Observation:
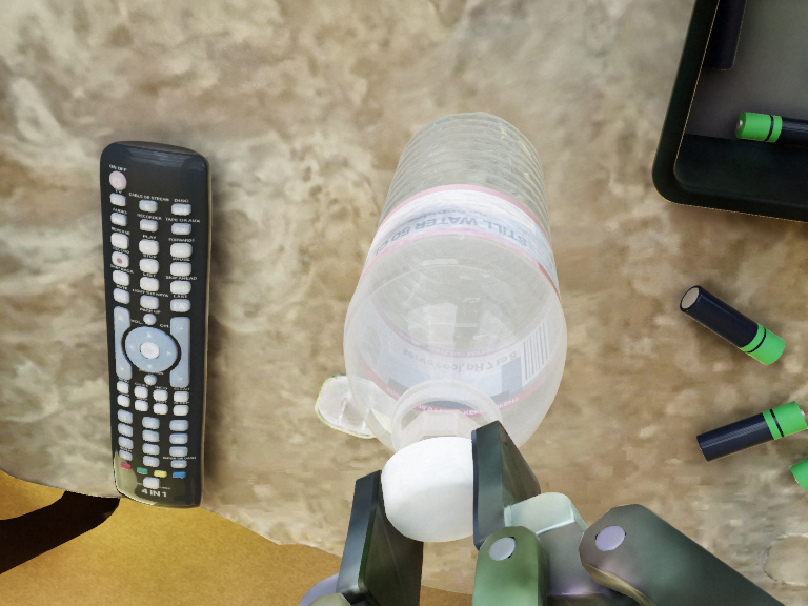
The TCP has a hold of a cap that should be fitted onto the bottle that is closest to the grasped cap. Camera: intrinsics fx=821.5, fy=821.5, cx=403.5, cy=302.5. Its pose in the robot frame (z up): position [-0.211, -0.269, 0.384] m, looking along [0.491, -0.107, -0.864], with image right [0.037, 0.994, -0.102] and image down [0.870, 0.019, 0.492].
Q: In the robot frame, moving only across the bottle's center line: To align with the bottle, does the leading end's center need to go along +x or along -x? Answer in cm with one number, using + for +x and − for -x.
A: 0.22

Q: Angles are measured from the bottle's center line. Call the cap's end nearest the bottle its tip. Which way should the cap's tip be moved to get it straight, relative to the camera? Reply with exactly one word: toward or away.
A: away

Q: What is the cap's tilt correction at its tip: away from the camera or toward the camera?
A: The tip needs 13° away from the camera.

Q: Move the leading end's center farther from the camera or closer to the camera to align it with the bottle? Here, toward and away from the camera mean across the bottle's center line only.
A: farther

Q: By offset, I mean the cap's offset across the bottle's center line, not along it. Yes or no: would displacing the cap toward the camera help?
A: No

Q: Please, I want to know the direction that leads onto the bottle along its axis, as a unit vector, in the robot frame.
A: [0.00, 0.00, -1.00]

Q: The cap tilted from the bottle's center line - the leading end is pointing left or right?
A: left

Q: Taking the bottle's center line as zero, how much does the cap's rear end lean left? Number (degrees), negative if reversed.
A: -13

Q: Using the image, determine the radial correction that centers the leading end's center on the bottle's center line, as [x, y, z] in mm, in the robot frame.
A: [2.2, 0.4, 0.0]
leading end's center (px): [439, 472]
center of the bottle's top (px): [442, 464]
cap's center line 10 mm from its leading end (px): [445, 510]
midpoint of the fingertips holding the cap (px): [448, 479]
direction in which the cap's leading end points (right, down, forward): [-0.11, -0.68, 0.72]
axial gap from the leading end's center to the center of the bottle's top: 0.54 cm
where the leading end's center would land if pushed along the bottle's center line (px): [440, 456]
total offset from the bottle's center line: 0.22 cm
